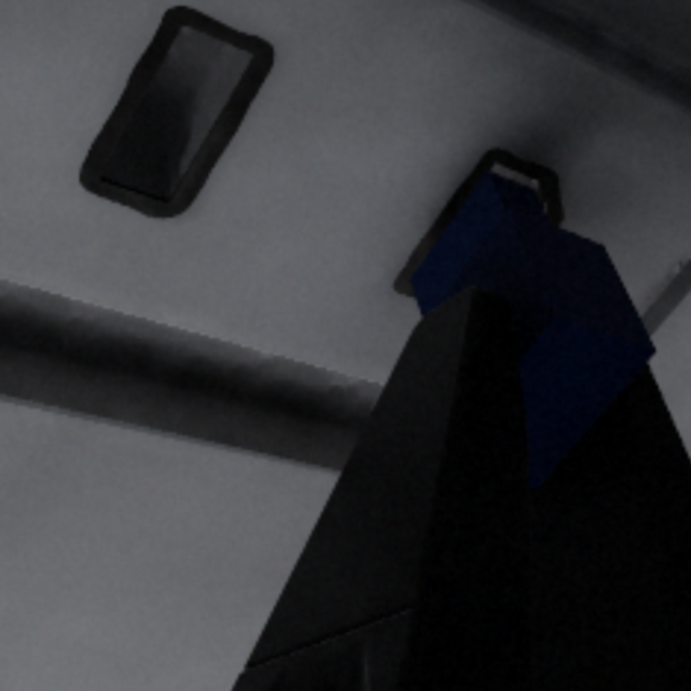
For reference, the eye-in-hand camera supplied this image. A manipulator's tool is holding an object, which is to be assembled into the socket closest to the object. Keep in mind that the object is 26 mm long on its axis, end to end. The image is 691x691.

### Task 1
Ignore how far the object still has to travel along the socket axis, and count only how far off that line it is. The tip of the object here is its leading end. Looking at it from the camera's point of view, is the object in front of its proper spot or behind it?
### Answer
front
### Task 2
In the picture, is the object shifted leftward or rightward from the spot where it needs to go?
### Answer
It's shifted leftward.
